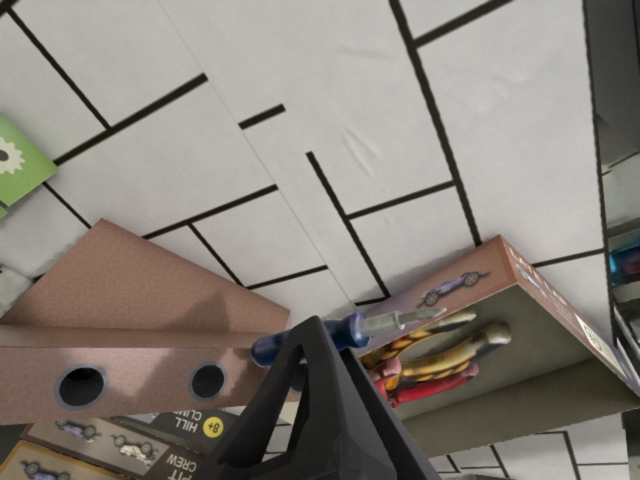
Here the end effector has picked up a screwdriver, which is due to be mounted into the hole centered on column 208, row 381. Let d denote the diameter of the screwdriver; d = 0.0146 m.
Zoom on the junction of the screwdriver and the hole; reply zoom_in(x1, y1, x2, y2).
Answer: zoom_in(200, 270, 350, 420)
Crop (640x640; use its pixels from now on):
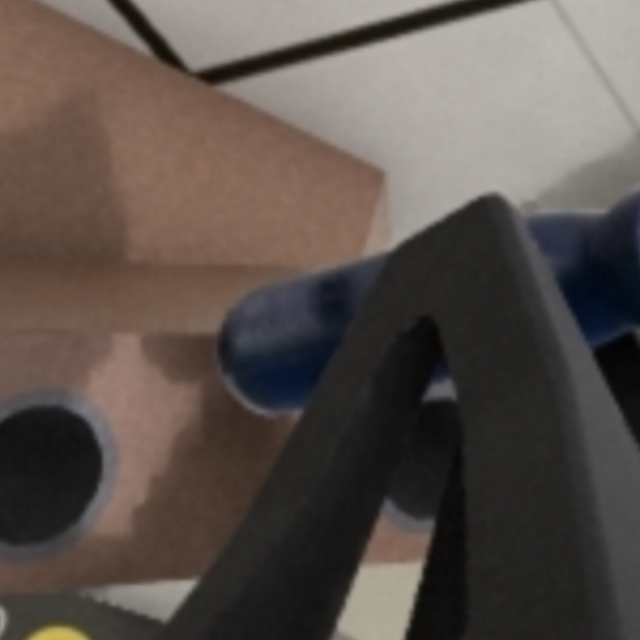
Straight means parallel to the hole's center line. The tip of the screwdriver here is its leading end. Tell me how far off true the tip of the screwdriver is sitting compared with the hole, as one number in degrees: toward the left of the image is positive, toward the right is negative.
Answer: 17°
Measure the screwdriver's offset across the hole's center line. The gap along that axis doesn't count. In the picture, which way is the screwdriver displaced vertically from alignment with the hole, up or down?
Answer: Up
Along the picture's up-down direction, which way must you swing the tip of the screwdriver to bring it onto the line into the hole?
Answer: Upward
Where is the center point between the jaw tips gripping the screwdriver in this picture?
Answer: [503, 266]
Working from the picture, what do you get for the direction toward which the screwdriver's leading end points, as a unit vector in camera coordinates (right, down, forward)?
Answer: [-0.73, 0.33, 0.60]
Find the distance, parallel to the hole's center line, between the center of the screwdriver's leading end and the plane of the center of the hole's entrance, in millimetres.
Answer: 15.6 mm
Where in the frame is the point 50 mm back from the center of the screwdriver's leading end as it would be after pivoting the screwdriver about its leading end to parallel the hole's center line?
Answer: [465, 473]
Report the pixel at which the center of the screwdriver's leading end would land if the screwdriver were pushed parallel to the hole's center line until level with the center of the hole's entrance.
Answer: [197, 328]
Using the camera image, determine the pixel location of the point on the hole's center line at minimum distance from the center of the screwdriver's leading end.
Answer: [76, 514]
